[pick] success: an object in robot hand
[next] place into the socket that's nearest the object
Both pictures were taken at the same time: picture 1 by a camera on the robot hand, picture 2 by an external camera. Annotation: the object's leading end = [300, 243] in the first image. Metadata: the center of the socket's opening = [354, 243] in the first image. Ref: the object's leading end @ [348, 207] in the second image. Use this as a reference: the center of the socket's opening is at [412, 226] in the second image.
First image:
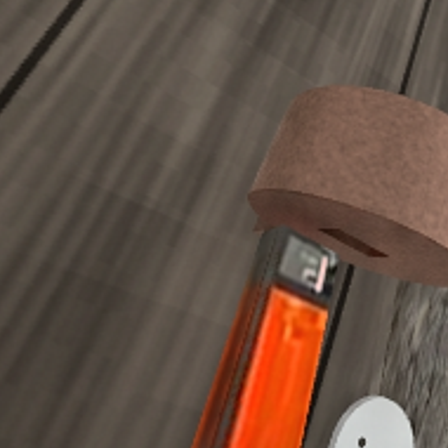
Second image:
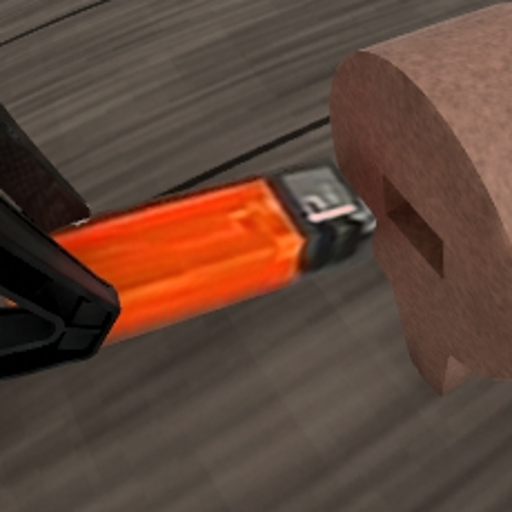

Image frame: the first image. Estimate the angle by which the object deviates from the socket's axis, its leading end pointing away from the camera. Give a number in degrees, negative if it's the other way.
12
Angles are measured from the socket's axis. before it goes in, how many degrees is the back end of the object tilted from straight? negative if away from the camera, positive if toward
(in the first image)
+12°
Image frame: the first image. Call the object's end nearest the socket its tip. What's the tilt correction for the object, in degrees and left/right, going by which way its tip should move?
6° right
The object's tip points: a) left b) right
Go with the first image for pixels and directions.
a
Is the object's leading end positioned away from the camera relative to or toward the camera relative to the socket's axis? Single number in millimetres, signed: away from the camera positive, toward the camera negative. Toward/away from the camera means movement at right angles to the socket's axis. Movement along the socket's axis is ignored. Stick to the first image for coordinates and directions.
-5
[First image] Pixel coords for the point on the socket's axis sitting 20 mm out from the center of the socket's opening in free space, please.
[333, 306]
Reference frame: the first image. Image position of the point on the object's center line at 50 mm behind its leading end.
[249, 438]
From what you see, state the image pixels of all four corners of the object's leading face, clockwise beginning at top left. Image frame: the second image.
[329, 156], [376, 218], [369, 259], [324, 196]
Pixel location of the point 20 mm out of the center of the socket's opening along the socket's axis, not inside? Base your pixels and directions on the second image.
[330, 269]
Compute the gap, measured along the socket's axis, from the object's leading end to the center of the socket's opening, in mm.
7 mm
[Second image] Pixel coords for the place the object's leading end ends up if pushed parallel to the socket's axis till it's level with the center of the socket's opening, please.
[374, 194]
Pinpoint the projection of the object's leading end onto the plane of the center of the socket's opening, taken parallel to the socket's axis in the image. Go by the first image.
[308, 222]
